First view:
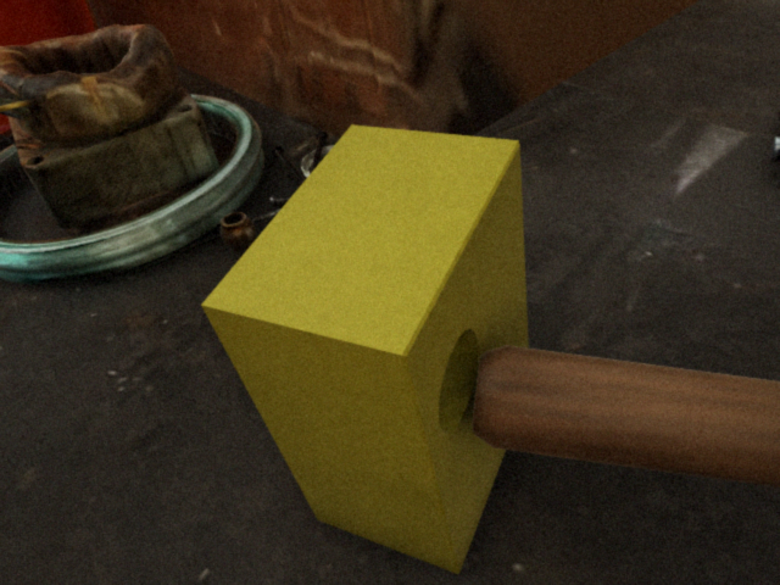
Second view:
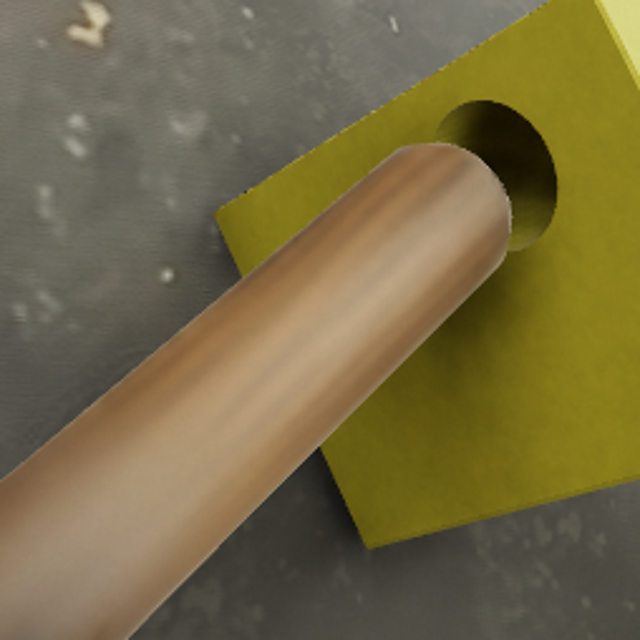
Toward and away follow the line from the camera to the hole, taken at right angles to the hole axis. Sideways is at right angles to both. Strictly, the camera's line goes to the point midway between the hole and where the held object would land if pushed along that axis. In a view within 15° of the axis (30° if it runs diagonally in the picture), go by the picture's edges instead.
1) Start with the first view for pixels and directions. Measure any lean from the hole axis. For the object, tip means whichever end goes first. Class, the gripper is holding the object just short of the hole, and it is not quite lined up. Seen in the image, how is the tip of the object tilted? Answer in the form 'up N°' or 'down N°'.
down 7°
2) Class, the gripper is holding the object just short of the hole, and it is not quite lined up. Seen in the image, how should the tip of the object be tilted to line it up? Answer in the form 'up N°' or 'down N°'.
up 7°
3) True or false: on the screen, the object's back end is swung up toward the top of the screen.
True
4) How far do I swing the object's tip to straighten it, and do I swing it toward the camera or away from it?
15°, away from the camera
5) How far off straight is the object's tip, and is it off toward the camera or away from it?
15°, toward the camera
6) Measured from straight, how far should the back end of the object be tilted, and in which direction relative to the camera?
15°, toward the camera
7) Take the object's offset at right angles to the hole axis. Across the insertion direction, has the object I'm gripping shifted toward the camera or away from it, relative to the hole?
It has shifted away from the camera.
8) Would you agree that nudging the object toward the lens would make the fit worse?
No
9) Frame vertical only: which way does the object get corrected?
Toward the top
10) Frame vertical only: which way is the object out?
Toward the bottom
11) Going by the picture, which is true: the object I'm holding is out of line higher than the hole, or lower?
lower
